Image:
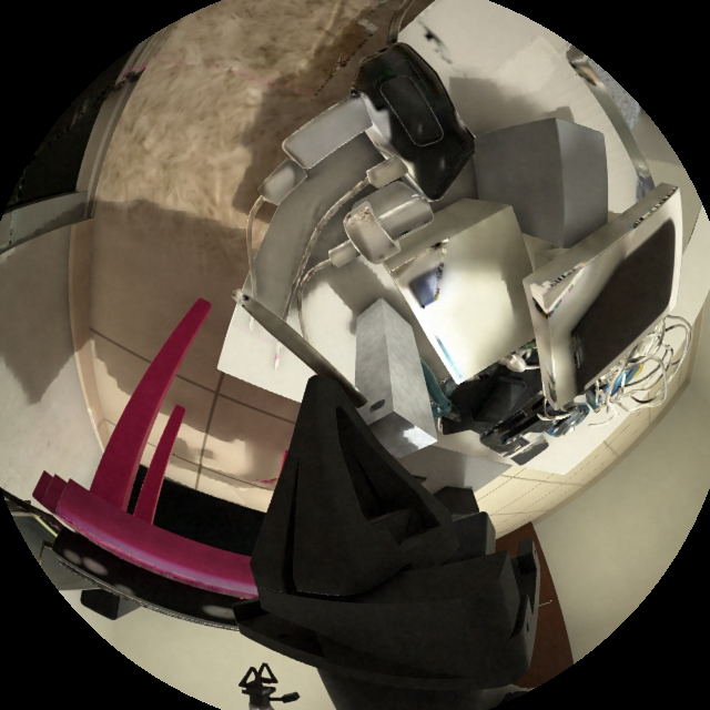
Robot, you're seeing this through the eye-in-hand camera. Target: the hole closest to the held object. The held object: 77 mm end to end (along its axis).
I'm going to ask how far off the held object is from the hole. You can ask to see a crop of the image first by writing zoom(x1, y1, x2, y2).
zoom(290, 340, 410, 460)
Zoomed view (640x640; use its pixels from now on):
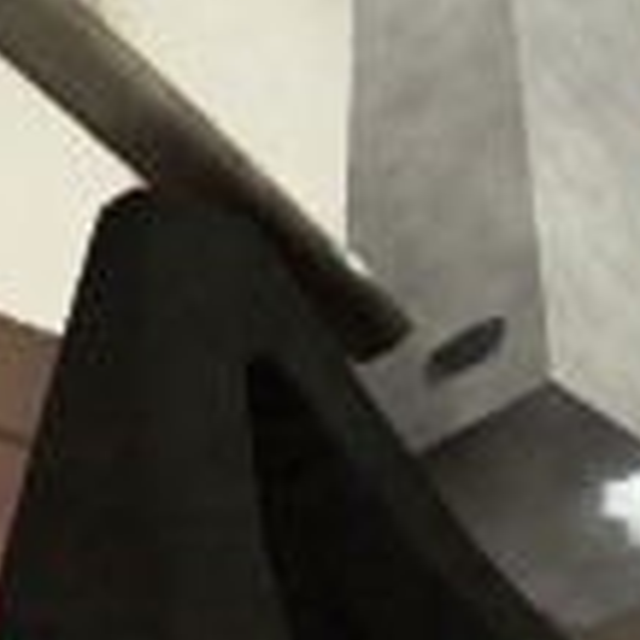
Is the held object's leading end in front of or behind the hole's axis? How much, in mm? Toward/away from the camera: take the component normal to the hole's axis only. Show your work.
Leading end at (394, 348), hole at (464, 351)
Gap along the axis ≈ 2.2 mm
Pushed straight in, it lands at (411, 359)
Its miss has a component of 38.9 px away from the viewer
Scale that way ≈ 6.83 px/mm
Offset = 38.9 / 6.83 = 5.7 mm
Final answer: behind, 5.7 mm
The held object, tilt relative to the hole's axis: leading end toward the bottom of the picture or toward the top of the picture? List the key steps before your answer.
Leading end at (394, 348)
30 mm back along its center line: (128, 121)
If it were straight, that would be at (120, 165)
The difference has a component of 41.7 px toward the top of the picture
At about 12.69 px/mm, that's 41.7 / 12.69 = 3.3 mm
Its rear end leans asin(3.3 / 30) = 6° that way, so its leading end points toward the bottom of the picture
Final answer: down
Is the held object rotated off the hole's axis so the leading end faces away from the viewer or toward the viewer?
toward
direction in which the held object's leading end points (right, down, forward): [0.73, 0.66, 0.20]
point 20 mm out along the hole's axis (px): (288, 232)
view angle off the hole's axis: 54°
